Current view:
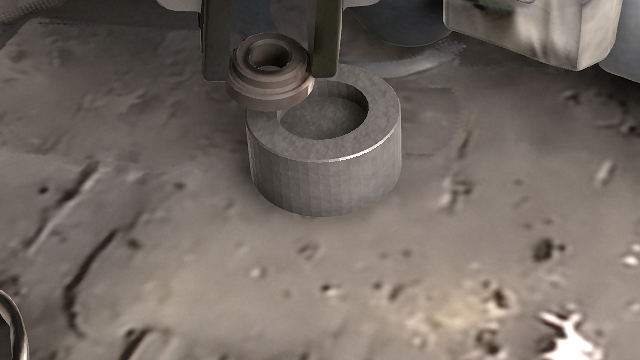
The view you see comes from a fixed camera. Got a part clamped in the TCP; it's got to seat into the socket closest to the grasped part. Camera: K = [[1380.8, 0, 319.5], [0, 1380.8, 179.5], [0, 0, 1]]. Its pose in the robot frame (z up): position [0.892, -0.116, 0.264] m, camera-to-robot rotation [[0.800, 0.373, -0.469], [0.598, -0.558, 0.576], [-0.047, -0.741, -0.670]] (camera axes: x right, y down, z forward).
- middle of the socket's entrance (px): (322, 109)
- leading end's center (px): (268, 81)
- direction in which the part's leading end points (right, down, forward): [-0.05, 0.68, 0.73]
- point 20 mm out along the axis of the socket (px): (319, 51)
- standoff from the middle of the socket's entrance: 0.009 m
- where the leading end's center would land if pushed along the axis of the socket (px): (271, 107)

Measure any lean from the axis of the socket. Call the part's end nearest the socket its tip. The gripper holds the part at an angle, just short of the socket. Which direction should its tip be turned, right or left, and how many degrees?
Right, 5 degrees

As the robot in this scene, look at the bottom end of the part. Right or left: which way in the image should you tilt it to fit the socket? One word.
right

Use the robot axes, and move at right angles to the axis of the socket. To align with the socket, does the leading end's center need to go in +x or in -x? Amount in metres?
0.013 m +x

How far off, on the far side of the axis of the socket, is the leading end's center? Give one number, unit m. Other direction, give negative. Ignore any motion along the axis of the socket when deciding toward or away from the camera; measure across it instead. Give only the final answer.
0.003

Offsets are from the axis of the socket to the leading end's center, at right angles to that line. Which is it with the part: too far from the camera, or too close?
Too far from the camera, 3 mm.

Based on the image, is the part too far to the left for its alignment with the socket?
Yes

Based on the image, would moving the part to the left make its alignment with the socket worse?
Yes

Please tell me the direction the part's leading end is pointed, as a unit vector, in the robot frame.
[-0.13, 0.01, -0.99]

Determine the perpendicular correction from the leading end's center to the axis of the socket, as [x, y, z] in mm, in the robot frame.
[12.7, 7.2, 0.0]

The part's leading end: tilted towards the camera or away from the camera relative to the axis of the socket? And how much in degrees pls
6° away

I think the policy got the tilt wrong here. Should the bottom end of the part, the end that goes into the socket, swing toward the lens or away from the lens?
toward

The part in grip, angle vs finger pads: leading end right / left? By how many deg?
0°
